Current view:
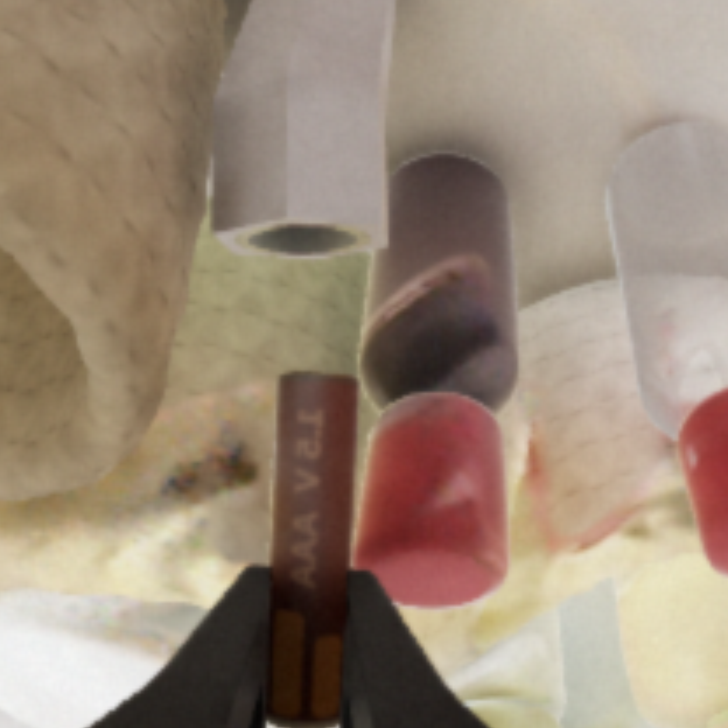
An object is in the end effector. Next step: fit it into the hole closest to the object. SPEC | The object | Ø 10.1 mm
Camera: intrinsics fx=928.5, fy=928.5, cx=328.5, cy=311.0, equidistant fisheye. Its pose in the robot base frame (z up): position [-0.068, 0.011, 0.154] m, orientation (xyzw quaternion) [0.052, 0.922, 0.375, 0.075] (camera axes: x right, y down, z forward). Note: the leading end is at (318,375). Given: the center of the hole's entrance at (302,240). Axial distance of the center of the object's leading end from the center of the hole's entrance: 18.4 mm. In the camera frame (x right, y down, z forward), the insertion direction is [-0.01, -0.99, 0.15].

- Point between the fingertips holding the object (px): (308,604)
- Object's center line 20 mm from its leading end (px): (311,538)
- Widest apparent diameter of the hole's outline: 112 px
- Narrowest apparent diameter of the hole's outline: 25 px
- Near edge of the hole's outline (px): (302,227)
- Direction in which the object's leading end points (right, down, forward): [0.04, -0.99, 0.13]
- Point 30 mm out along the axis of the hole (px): (305,469)
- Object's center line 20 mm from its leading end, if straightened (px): (320,538)
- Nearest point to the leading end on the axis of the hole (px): (304,379)
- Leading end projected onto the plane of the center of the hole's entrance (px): (316,228)
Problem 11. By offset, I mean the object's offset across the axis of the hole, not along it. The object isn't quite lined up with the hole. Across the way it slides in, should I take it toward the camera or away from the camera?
away
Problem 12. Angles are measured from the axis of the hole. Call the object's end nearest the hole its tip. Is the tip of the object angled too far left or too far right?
Too far right
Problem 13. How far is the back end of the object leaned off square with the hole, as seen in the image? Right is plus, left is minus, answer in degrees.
-3°
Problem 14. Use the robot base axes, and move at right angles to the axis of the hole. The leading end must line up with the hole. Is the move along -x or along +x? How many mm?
3 mm +x
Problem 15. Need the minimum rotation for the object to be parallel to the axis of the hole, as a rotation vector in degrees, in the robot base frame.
[0, -3, 2]
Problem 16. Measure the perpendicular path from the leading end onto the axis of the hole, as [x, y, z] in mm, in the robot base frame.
[3.1, 4.9, -3.7]
